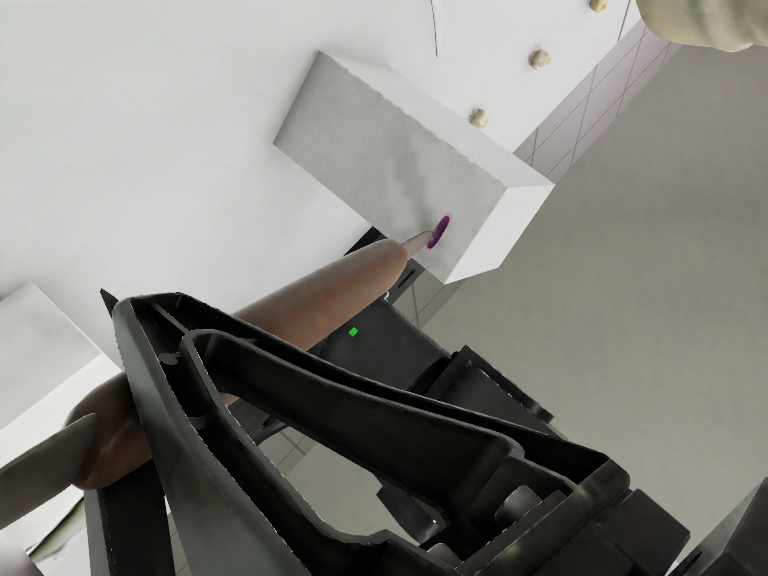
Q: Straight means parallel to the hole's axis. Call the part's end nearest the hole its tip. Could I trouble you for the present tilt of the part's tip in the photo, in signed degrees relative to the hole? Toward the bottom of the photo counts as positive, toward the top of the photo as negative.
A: -7°
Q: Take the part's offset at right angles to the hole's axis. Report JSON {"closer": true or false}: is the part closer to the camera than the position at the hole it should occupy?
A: {"closer": false}
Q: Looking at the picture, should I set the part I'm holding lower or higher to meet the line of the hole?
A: higher
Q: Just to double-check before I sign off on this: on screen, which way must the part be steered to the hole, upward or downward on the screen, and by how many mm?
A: Upward, 1 mm
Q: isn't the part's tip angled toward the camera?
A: no
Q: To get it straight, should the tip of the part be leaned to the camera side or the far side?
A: Lean it 7° to the camera side.
